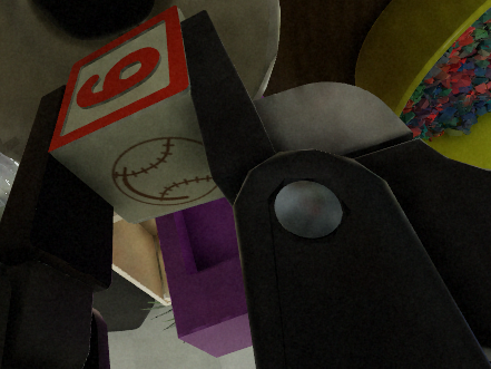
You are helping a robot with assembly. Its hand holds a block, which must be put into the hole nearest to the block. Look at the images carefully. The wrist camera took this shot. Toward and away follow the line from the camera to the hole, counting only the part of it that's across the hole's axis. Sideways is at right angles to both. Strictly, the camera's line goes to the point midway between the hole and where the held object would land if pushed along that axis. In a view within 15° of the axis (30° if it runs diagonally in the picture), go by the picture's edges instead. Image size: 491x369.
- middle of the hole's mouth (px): (220, 205)
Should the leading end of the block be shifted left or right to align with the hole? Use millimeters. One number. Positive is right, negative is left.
0
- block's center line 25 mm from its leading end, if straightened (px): (128, 87)
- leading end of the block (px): (181, 155)
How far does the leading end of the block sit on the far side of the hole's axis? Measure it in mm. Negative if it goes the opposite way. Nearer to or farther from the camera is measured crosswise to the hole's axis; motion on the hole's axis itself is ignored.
-9
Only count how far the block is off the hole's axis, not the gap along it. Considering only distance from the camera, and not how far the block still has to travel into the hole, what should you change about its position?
Move it farther from the camera
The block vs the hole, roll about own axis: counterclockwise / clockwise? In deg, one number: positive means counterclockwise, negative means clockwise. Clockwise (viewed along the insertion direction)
-10
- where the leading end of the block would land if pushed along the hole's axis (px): (236, 224)
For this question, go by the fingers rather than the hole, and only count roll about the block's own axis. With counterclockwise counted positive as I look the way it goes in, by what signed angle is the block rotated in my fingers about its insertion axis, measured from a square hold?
-2°
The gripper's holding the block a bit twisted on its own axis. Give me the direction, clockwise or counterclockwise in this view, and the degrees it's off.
Clockwise, 2°
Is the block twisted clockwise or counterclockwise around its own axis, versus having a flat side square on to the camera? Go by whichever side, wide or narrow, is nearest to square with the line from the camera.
clockwise
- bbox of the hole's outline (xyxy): [165, 146, 297, 276]
